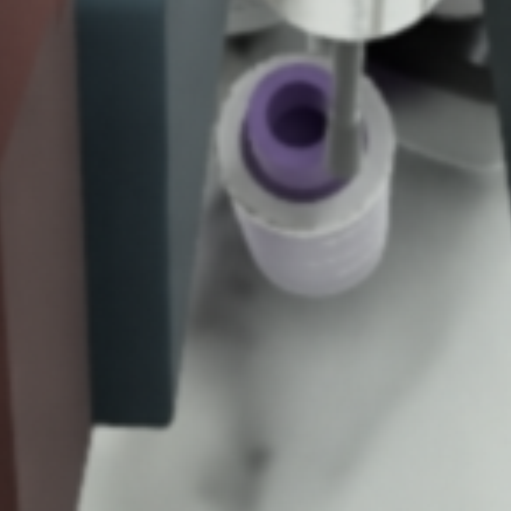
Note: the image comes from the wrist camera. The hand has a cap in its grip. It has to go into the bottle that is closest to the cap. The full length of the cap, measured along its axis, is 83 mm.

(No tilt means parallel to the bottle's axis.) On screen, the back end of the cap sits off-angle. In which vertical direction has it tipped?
Up

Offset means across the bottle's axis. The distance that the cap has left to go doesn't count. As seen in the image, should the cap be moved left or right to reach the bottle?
Left

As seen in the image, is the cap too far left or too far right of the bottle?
Too far right

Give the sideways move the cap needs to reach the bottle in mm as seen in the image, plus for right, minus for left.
-5 mm

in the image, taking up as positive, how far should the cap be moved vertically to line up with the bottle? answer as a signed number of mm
+5 mm

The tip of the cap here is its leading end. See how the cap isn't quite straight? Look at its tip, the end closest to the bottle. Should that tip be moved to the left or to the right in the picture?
Right

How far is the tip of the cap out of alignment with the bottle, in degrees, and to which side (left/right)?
1.6 degrees, left

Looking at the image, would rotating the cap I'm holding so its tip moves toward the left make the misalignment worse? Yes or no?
Yes
